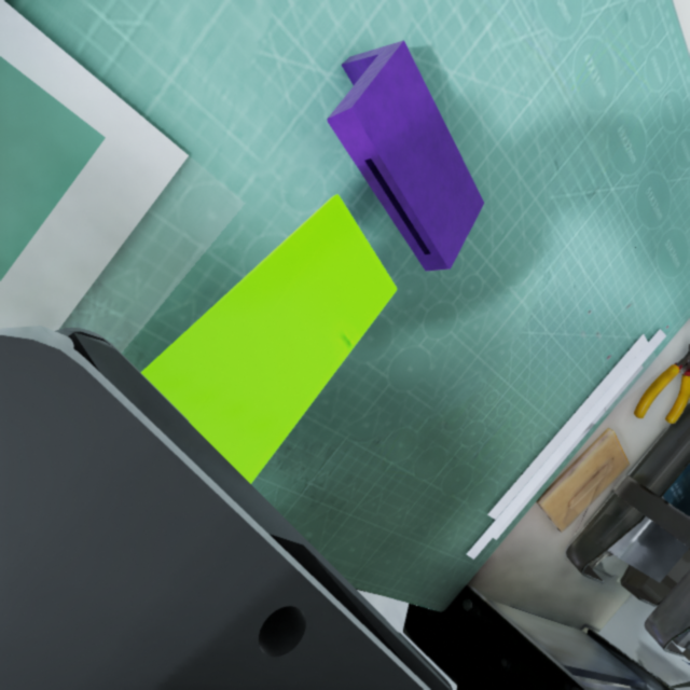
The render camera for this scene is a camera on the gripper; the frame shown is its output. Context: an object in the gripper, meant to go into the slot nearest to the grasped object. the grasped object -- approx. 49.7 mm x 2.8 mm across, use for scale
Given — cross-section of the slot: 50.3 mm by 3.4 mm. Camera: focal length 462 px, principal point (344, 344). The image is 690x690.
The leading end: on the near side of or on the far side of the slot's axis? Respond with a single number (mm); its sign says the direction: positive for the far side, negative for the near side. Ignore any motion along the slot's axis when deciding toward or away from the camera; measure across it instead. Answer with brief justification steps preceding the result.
Leading end at (367, 244), slot at (400, 210)
Gap along the axis ≈ 11.6 mm
Pushed straight in, it lands at (379, 225)
Its miss has a component of 24.2 px to the far side
Scale that way ≈ 1.53 px/mm
Offset = 24.2 / 1.53 = 15.8 mm
=> +15.8

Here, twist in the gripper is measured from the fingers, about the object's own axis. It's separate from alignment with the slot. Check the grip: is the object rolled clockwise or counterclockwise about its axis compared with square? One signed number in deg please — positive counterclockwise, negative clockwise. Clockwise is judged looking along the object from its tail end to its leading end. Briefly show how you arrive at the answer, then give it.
Across its leading end, its midline runs from (336, 194) to (395, 288)
Square in the fingers, that would run from (335, 195) to (396, 288)
So it's rolled about 1° clockwise
=> -1

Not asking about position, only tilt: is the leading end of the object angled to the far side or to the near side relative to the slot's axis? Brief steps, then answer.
If it were straight, the object would be seen about 55° from end-on
It's seen about 45° from end-on
Its tail end leans 55 - 45 = 10° to the near side, so its leading end points to the far side
=> Far side

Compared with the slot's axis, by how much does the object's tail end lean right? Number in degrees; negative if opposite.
-7

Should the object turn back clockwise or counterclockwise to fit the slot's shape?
clockwise

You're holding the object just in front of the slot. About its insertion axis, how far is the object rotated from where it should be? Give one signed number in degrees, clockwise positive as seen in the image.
-6°
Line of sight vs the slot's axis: 50°
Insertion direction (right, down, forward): [0.47, -0.79, 0.39]
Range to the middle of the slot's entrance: 20.0 cm
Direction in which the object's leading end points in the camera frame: [0.51, -0.66, 0.55]
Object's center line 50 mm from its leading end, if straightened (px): (310, 334)
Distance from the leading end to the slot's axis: 16.3 mm
